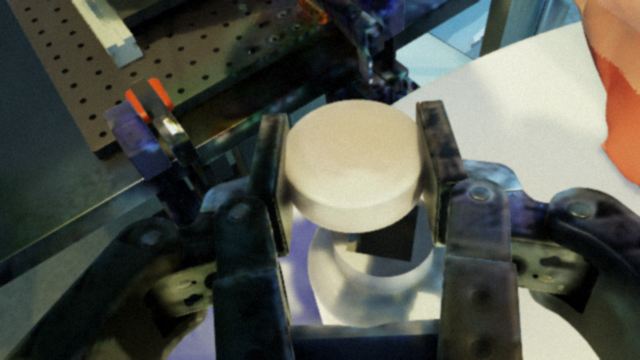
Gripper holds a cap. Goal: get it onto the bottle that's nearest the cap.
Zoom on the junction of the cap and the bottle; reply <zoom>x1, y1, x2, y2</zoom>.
<zoom>180, 40, 470, 330</zoom>
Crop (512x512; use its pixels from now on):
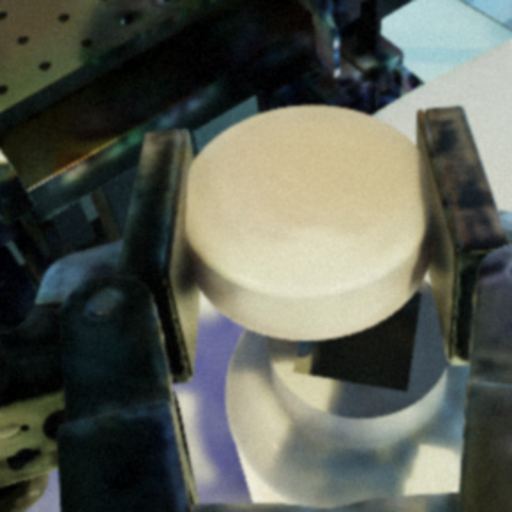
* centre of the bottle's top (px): [358, 331]
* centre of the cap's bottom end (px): [308, 239]
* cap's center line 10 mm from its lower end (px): [306, 199]
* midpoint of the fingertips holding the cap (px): [304, 165]
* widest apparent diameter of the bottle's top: 185 px
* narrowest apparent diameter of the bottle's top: 162 px
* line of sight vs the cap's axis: 39°
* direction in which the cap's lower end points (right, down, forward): [0.10, 0.63, 0.77]
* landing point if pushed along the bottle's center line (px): [314, 320]
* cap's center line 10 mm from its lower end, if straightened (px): [306, 203]
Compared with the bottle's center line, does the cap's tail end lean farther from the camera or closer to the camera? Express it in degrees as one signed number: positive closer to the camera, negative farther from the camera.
-5
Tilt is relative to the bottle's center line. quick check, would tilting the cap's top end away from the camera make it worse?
yes
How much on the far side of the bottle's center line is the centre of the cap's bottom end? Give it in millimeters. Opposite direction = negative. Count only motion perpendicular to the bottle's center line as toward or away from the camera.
2.6
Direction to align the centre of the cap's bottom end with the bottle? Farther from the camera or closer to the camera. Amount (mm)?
2.6 mm closer
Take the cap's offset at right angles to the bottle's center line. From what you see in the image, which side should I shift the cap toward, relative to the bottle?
The right
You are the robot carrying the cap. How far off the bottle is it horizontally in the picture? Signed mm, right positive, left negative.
-8.4 mm
